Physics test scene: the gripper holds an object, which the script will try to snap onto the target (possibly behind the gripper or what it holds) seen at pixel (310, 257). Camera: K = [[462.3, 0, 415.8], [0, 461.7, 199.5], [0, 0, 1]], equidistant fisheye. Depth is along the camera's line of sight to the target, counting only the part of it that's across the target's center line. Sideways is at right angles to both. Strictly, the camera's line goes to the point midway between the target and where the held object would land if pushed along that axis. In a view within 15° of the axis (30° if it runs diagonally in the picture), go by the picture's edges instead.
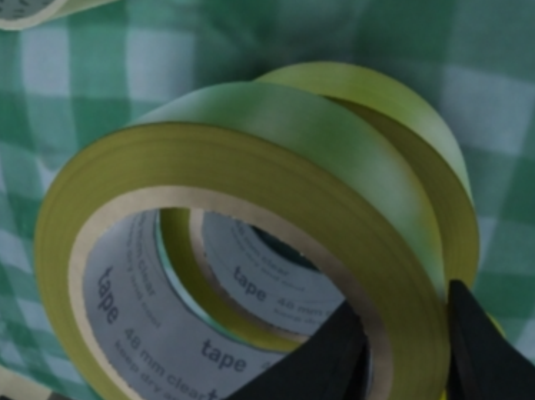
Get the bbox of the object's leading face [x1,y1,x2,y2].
[115, 80, 440, 382]

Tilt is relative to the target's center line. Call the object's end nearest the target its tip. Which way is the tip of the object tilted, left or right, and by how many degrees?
Right, 3 degrees

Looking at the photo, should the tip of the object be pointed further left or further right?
It should be pointed further left.

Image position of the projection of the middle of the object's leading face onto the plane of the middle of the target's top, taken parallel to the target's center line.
(271, 241)

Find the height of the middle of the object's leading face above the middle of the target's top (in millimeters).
9.3 mm

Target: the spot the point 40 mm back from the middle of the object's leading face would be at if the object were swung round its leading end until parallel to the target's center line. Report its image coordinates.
(223, 355)

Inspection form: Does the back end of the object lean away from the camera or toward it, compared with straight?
The back end leans 5° toward the camera.

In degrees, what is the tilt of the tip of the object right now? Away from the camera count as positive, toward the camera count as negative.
+5°

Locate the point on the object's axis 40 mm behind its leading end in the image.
(219, 343)

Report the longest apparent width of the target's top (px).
328 px

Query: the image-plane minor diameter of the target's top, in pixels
262 px

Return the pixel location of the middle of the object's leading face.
(263, 258)

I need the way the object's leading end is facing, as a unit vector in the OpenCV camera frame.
[0.00, -0.41, 0.91]
